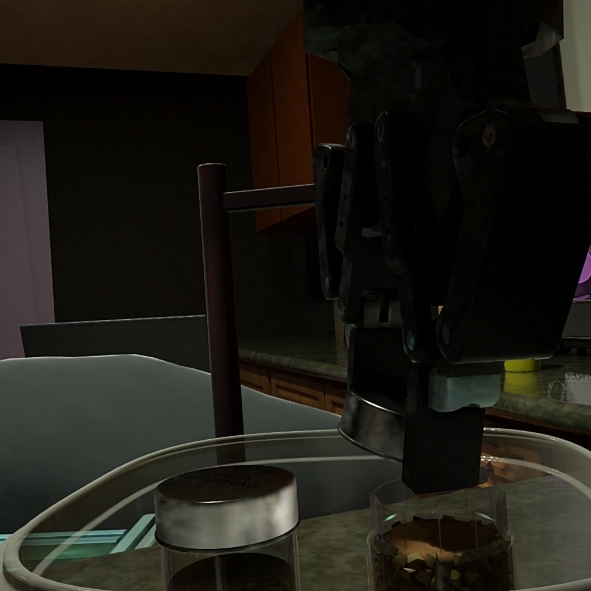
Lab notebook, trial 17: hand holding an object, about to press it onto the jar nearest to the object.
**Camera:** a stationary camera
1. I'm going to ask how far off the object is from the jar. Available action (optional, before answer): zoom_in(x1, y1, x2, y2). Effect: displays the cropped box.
zoom_in(250, 321, 520, 591)
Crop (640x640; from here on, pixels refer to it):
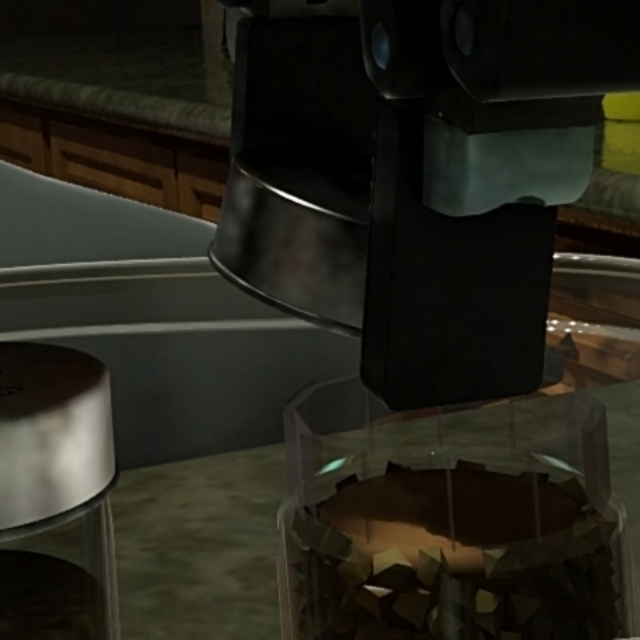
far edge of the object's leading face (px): (370, 251)

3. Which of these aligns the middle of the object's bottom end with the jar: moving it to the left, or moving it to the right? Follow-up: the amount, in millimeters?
8.2 mm right

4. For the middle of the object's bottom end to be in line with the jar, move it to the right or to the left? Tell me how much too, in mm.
8.2 mm right

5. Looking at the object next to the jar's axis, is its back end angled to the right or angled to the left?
right

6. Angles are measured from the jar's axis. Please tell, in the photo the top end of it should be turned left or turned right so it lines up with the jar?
left

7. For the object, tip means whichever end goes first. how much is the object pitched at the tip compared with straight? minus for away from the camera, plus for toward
-4°

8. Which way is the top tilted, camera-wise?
Toward the camera.
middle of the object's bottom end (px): (367, 294)
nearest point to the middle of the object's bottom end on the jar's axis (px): (435, 333)

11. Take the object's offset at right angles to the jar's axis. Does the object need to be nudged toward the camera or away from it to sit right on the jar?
Toward it

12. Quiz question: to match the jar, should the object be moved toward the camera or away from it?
Toward it
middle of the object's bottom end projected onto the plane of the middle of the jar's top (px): (371, 358)
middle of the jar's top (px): (440, 405)
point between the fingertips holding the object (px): (371, 332)
